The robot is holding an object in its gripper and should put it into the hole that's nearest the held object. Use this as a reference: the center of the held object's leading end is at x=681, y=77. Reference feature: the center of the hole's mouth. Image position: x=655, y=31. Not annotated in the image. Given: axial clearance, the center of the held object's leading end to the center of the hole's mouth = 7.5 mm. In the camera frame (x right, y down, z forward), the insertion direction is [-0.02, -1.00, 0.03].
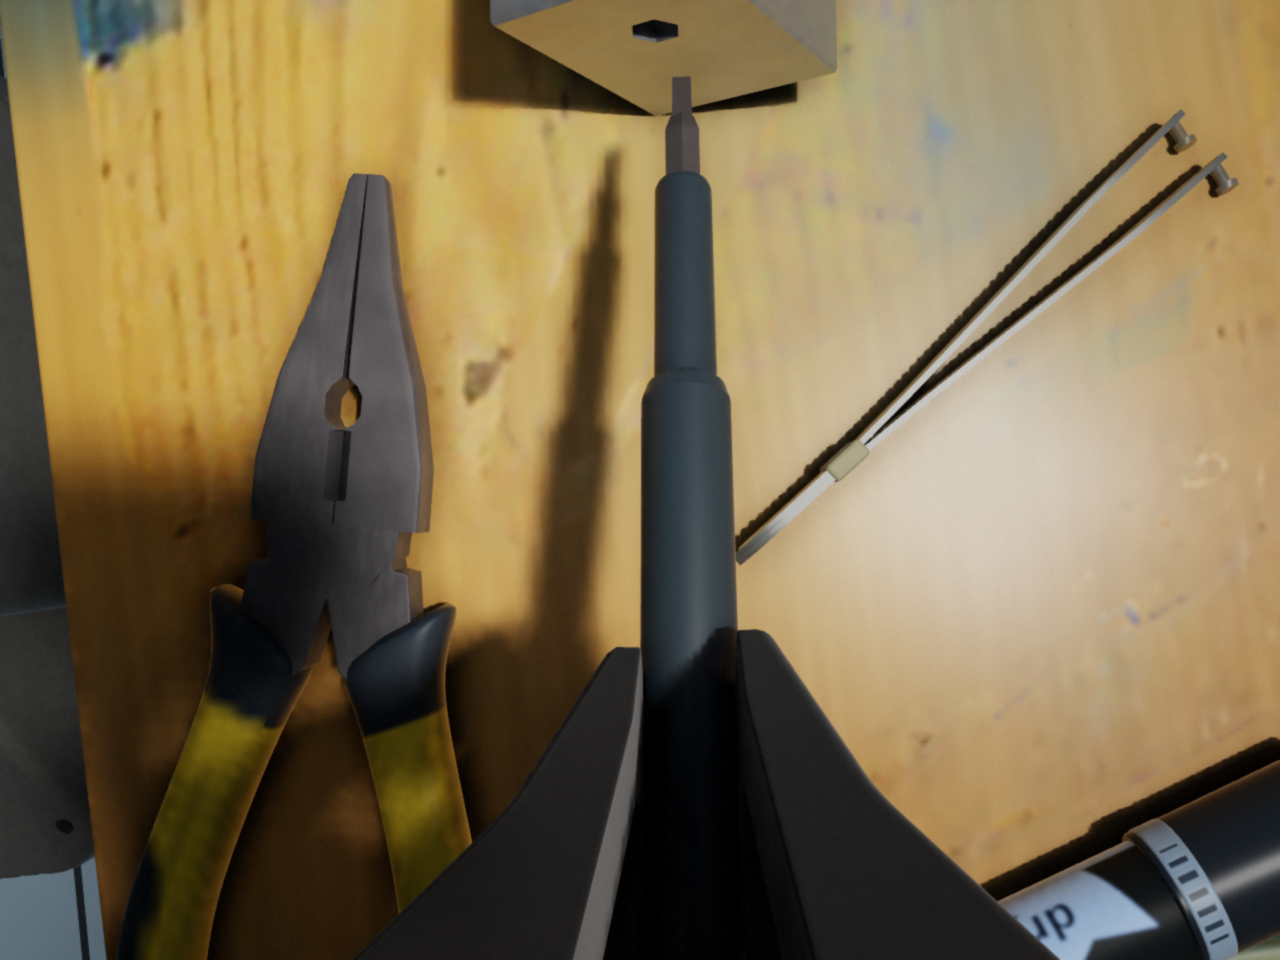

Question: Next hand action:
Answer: Swing the object's back end 21° away from the camera, pivoting on its leading end. Move the object 3 mm left and 3 mm away from the camera. Then slide it straight in.
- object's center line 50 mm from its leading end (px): x=686, y=418
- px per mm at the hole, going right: 7.4
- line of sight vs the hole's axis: 66°
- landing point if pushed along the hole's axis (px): x=680, y=21
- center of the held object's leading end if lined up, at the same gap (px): x=656, y=86
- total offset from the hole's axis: 4 mm
